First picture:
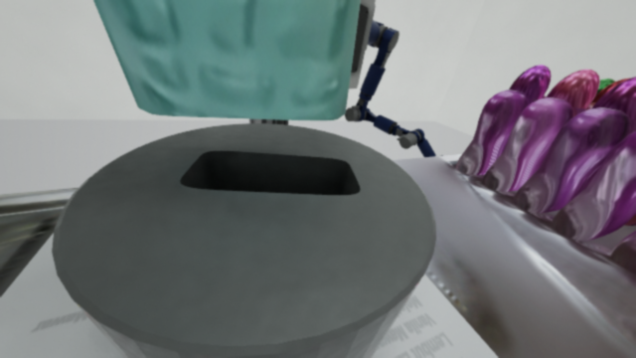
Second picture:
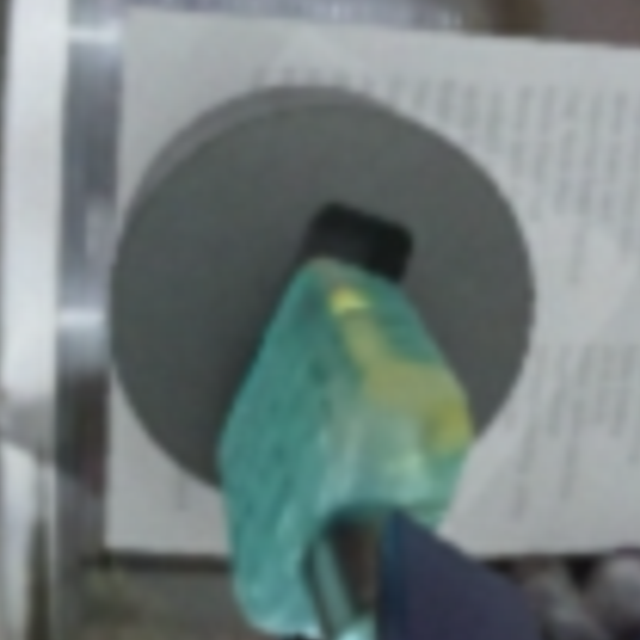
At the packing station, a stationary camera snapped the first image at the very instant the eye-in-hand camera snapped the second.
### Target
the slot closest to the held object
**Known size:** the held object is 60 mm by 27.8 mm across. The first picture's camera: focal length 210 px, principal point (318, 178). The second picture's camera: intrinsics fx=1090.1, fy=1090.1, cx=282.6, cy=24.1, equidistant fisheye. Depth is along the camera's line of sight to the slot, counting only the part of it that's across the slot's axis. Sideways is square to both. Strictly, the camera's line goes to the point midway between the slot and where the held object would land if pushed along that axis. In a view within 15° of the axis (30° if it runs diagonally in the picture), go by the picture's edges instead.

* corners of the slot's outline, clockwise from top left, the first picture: (206, 149), (347, 159), (364, 196), (172, 187)
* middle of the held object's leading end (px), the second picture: (308, 375)
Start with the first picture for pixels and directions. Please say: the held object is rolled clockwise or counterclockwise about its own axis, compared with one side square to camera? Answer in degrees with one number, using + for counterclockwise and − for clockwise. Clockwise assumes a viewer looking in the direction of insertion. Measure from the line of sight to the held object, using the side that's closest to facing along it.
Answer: -12
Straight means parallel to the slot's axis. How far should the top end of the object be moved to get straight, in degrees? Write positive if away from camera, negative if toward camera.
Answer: +2°
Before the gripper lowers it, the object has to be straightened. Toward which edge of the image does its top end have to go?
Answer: Right
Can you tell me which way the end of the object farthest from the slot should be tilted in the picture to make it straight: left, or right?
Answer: Right
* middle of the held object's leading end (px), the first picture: (253, 106)
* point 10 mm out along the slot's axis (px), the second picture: (332, 333)
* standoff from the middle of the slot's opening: 21.7 mm
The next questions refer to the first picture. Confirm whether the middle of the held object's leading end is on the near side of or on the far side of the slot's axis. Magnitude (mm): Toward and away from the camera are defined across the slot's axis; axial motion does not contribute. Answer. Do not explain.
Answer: 5.4 mm to the far side
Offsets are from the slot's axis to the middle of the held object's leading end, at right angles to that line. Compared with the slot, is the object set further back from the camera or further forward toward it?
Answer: Further back
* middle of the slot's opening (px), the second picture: (326, 321)
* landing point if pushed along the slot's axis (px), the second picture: (298, 346)
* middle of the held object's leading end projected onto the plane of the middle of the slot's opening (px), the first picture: (255, 163)
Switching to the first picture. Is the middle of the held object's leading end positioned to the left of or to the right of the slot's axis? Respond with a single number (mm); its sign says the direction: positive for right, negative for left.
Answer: -8.3
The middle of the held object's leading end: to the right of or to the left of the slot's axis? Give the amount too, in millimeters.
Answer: 8.3 mm left
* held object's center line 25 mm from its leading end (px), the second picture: (323, 423)
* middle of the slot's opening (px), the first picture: (277, 170)
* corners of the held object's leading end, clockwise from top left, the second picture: (305, 248), (410, 286), (310, 489), (209, 458)
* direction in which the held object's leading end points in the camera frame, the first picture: [-0.06, 0.82, 0.56]
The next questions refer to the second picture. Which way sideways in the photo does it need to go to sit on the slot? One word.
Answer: right
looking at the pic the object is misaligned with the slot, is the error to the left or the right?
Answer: to the left
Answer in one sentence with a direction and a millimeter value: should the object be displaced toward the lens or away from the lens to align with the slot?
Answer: It should be displaced 3.6 mm toward the lens.
